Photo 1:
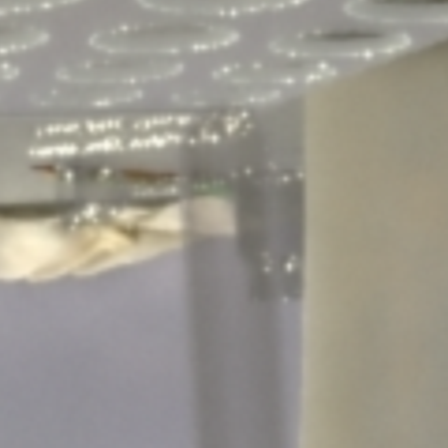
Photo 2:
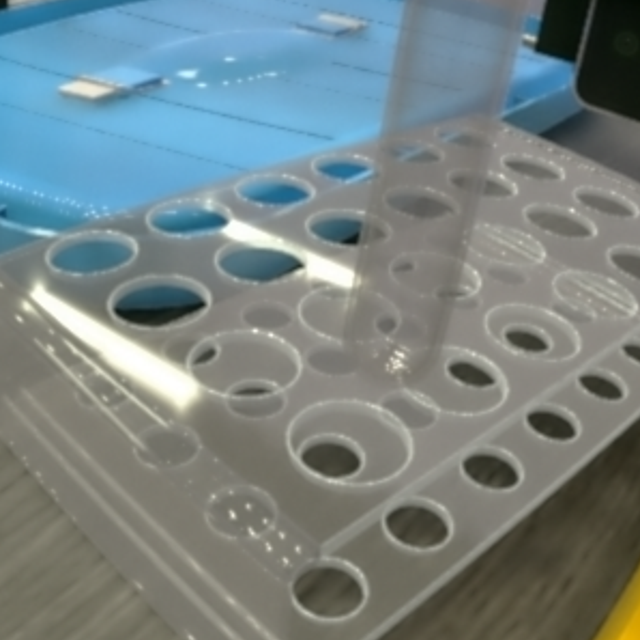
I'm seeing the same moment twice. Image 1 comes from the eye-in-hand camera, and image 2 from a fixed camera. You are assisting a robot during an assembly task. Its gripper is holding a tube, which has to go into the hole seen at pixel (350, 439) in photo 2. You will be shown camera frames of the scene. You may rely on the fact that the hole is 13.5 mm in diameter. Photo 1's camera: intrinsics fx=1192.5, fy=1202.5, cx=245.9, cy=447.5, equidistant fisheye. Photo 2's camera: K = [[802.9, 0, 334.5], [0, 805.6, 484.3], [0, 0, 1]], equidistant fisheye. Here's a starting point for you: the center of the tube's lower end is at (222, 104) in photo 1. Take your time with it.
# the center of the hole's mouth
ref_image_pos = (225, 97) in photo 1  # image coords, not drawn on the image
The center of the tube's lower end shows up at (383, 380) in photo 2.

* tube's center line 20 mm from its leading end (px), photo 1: (231, 265)
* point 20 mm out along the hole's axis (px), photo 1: (231, 249)
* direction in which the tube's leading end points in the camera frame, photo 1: [-0.05, -1.00, -0.05]
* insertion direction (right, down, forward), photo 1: [-0.04, -0.99, -0.15]
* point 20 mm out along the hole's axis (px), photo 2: (372, 286)
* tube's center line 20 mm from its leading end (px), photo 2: (417, 226)
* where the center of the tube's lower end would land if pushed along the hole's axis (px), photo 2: (380, 395)
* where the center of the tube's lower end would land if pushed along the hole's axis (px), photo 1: (221, 87)
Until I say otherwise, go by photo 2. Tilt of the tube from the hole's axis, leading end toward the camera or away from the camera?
toward
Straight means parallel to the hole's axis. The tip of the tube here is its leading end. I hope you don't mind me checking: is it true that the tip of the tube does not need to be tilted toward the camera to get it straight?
Yes
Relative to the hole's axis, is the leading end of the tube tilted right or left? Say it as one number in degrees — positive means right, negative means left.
-3
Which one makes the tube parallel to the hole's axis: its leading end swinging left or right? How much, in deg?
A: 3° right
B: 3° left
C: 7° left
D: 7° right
A
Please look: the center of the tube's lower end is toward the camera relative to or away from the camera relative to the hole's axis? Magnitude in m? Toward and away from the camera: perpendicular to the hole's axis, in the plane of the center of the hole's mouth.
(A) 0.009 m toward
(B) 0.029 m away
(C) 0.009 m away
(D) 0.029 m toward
C
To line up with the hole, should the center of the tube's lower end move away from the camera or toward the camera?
toward
